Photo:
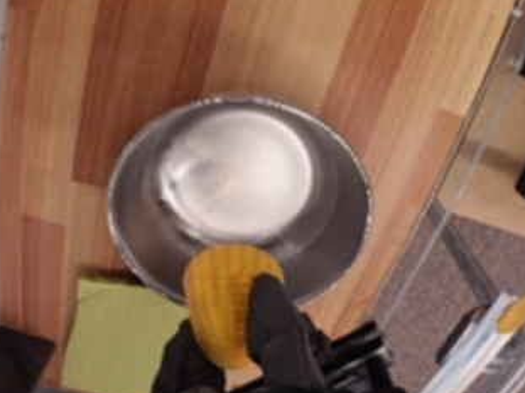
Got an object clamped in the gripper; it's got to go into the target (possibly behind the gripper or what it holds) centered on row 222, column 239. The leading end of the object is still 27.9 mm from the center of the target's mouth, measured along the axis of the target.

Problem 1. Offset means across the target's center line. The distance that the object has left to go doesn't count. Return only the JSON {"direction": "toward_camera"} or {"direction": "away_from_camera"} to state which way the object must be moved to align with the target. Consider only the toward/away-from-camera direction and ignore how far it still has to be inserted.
{"direction": "toward_camera"}

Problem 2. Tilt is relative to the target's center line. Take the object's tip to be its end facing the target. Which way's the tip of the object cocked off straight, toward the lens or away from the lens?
Toward

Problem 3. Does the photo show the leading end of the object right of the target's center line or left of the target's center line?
left
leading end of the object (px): [233, 284]
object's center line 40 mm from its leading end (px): [233, 360]
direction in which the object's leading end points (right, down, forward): [-0.02, -0.57, 0.82]
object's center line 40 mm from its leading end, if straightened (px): [230, 356]
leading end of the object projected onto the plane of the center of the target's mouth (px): [234, 245]
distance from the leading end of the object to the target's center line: 12.6 mm
